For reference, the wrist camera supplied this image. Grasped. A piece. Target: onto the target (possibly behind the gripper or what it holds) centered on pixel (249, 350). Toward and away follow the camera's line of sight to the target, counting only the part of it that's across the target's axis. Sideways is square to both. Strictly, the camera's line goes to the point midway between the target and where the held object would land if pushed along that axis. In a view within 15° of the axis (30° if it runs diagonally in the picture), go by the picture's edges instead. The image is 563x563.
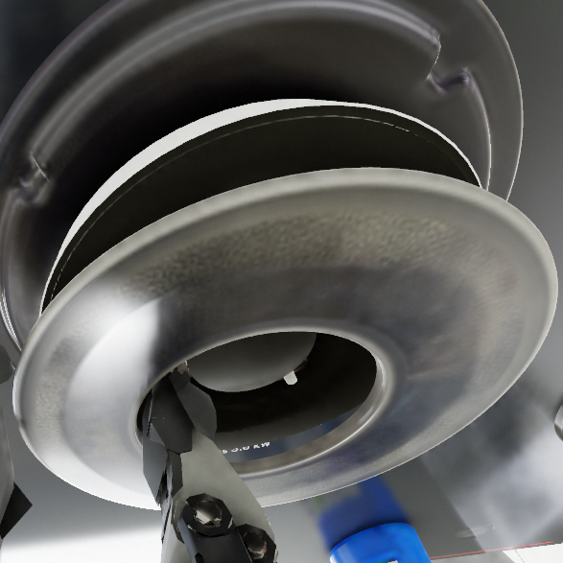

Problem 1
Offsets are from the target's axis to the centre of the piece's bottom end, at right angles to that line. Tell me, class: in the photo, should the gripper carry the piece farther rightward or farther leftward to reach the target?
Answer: It should carry it farther rightward.

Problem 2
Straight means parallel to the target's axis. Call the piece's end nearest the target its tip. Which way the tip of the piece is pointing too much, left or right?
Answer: It points too much to the right.

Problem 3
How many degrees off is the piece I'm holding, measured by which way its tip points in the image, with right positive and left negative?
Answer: 2°

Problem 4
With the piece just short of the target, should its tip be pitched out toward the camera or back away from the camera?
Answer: Back away from the camera
